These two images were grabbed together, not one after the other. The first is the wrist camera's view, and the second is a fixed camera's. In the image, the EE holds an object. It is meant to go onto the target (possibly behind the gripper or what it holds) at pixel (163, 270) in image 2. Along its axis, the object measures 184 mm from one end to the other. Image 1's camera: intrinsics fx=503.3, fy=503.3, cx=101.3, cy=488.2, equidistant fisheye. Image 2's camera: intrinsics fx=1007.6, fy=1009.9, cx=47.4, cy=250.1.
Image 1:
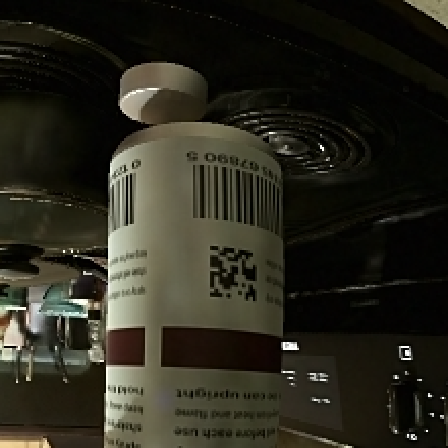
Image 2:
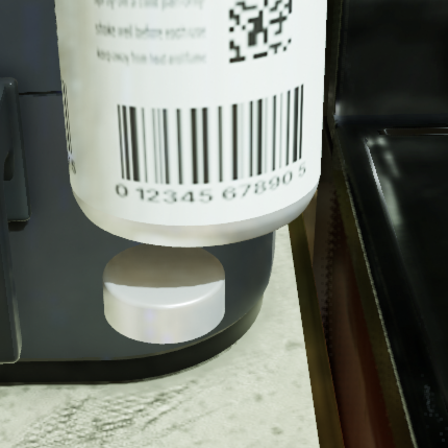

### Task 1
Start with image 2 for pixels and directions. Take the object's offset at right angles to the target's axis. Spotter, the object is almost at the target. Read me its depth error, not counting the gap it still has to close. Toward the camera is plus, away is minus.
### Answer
-13.2 mm

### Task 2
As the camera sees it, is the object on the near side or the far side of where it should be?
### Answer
the far side

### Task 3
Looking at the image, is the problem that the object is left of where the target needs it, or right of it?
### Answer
It's right of it.

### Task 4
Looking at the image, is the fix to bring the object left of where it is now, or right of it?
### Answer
The fix is to bring it left.

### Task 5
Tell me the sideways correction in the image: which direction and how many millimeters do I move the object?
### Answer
Left, 6.7 mm

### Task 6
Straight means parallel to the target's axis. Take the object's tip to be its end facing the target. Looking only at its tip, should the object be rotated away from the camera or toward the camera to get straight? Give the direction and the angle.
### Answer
Away from the camera, 3°

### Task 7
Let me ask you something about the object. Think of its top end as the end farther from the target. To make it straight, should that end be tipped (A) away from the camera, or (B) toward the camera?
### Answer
B

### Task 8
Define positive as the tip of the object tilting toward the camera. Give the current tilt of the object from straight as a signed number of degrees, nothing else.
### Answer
3
